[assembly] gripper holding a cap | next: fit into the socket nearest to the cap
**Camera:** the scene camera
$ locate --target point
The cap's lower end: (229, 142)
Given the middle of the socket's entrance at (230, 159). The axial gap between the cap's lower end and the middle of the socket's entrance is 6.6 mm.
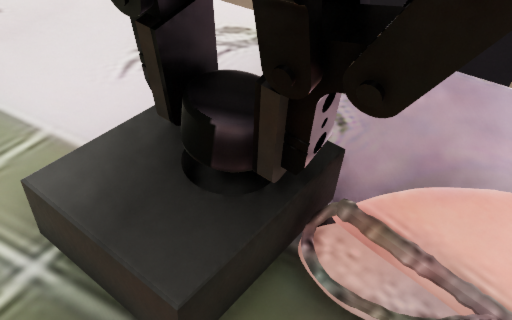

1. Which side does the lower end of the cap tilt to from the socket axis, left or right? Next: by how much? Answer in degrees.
left, 5°

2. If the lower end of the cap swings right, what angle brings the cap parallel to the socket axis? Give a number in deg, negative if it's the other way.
5

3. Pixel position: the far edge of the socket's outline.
(232, 128)

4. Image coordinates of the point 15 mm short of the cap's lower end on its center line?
(235, 101)

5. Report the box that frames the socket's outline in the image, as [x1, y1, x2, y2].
[181, 128, 280, 195]

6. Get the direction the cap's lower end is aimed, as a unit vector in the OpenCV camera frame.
[-0.15, 0.74, 0.66]

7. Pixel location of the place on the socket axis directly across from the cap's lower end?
(231, 143)

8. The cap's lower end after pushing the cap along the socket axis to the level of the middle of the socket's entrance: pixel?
(229, 158)
